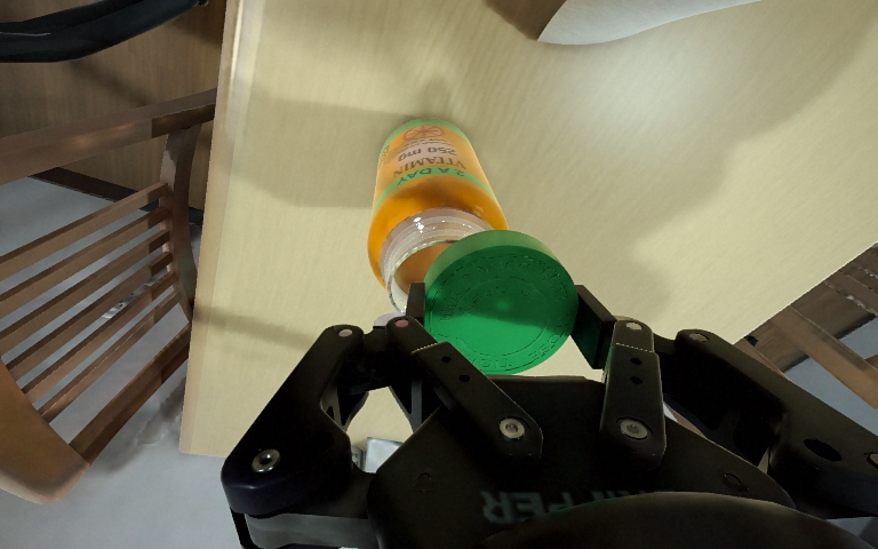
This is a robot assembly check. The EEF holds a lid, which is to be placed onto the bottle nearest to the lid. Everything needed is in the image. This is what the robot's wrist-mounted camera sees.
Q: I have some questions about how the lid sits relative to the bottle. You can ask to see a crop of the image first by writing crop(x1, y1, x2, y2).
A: crop(300, 100, 690, 490)
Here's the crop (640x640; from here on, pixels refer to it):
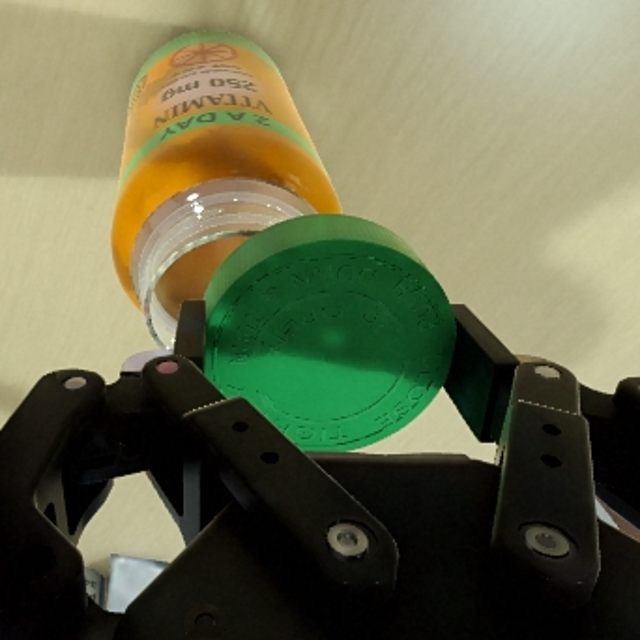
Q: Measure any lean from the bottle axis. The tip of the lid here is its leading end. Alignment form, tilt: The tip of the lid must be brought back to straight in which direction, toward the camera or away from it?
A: The tip must be brought back 11° toward the camera.
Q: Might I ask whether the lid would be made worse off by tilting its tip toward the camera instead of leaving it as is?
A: No
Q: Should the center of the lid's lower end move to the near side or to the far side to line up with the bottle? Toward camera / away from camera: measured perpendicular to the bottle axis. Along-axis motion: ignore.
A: far side
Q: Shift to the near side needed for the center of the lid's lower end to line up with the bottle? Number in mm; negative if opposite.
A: -1.8
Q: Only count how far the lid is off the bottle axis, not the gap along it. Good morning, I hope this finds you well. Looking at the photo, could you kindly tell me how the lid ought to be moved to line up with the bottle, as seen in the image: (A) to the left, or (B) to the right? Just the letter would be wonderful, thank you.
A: A
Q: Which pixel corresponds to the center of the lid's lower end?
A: (316, 325)
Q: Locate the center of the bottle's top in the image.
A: (238, 311)
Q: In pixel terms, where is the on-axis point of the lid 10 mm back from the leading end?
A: (322, 343)
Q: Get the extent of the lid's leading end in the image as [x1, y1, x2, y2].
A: [200, 214, 433, 416]
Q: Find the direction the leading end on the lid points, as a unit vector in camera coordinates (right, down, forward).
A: [-0.03, -0.46, 0.89]
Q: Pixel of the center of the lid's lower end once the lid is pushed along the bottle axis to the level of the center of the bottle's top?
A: (305, 290)
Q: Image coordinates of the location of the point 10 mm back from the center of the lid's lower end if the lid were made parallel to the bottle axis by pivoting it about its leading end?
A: (324, 348)
